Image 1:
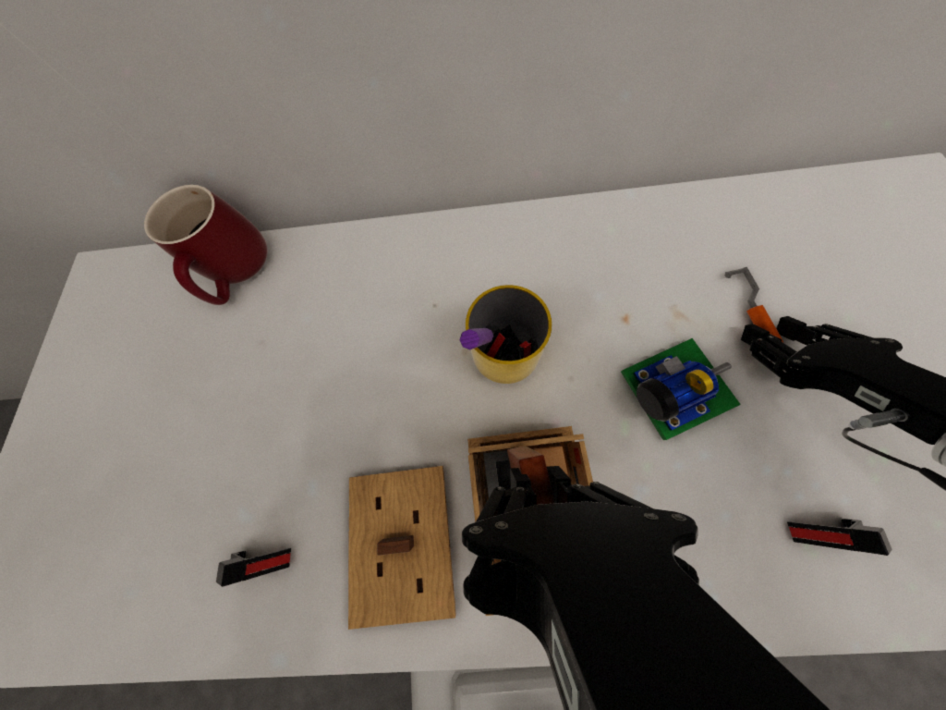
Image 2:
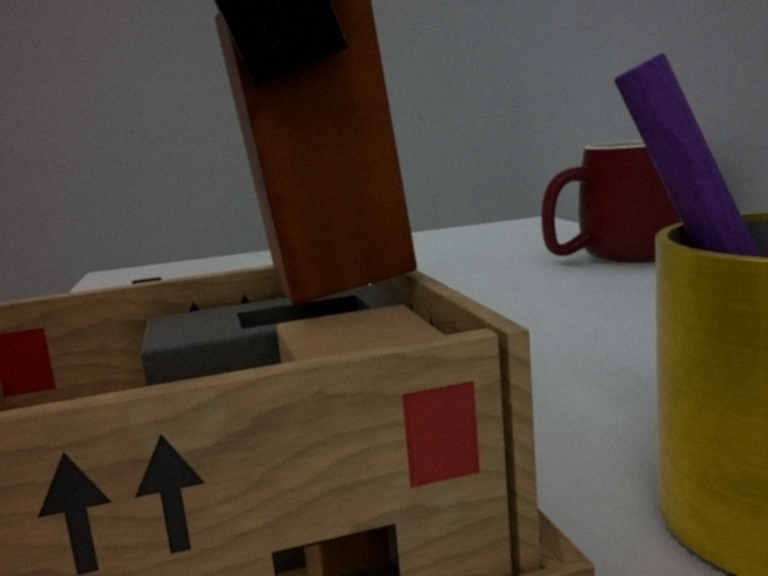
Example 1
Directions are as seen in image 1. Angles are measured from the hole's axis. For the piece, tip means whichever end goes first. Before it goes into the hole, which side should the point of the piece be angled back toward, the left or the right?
It should be angled back toward the right.

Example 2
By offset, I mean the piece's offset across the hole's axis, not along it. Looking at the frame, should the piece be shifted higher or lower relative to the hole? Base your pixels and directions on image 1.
Lower

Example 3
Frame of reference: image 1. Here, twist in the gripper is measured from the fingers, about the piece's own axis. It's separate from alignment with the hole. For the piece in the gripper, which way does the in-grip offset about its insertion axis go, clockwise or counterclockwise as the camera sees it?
counterclockwise

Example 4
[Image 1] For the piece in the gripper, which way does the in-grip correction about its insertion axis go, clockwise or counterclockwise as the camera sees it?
clockwise

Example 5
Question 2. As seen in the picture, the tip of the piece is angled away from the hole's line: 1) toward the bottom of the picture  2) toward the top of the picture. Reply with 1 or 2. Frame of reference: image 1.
2

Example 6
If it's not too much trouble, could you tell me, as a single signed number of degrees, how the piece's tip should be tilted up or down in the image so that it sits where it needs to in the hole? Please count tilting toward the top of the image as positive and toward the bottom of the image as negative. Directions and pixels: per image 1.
-5.9°

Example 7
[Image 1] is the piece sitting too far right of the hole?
yes

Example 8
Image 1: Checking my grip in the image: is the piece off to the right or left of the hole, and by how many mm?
Right, 9 mm

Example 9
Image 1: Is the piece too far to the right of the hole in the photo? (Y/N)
Y

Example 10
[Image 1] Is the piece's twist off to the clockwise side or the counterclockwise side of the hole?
counterclockwise
